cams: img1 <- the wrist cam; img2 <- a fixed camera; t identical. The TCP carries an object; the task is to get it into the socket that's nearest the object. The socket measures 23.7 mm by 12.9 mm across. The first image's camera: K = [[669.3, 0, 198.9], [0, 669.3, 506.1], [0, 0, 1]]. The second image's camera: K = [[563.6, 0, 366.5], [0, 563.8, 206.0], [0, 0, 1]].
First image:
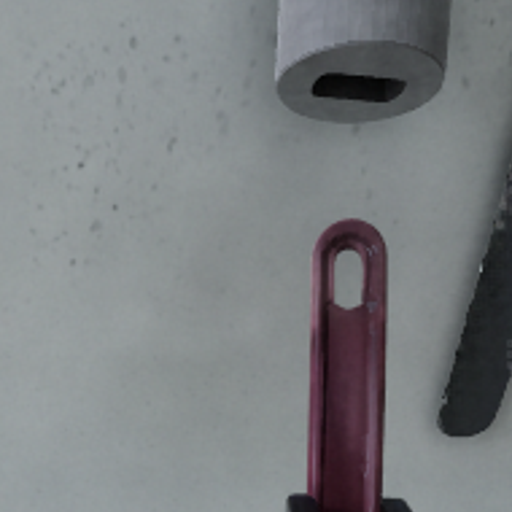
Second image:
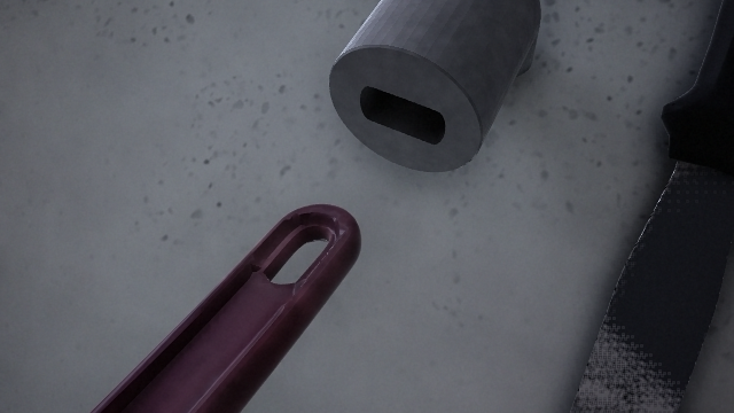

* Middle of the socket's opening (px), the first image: [357, 88]
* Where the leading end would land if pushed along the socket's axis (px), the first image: [358, 88]
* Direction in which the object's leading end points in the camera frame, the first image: [0.04, -0.99, 0.15]
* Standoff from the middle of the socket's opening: 33.3 mm
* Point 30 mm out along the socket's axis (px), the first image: [349, 210]
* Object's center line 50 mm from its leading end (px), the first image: [347, 404]
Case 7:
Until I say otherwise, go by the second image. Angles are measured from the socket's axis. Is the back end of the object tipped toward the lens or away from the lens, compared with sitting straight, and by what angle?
Toward the lens, 15°
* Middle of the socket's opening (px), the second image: [401, 115]
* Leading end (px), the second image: [339, 216]
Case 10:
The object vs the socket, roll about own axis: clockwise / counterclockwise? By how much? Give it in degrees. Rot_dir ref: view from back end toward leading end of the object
Counterclockwise, 13°
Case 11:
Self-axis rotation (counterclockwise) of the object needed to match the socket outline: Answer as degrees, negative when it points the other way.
-13
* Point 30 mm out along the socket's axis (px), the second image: [346, 205]
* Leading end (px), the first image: [349, 223]
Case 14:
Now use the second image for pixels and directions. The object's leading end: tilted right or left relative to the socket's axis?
Right
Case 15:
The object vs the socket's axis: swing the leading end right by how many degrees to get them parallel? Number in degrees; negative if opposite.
-7
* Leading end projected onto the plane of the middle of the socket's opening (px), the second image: [401, 115]
